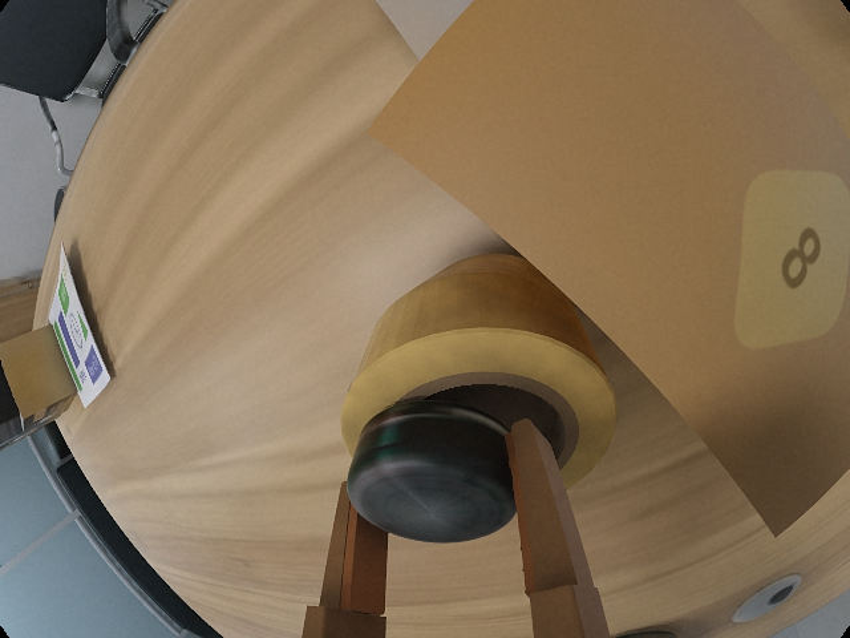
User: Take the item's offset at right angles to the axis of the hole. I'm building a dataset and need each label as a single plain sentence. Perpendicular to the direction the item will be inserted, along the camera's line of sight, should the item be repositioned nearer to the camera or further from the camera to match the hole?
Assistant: It should be repositioned nearer to the camera.
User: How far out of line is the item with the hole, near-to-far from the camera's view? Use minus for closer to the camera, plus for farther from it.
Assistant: +1.7 mm
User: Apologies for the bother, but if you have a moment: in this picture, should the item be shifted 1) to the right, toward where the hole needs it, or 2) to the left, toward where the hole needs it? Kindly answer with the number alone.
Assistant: 1
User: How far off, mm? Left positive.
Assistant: 10.4 mm
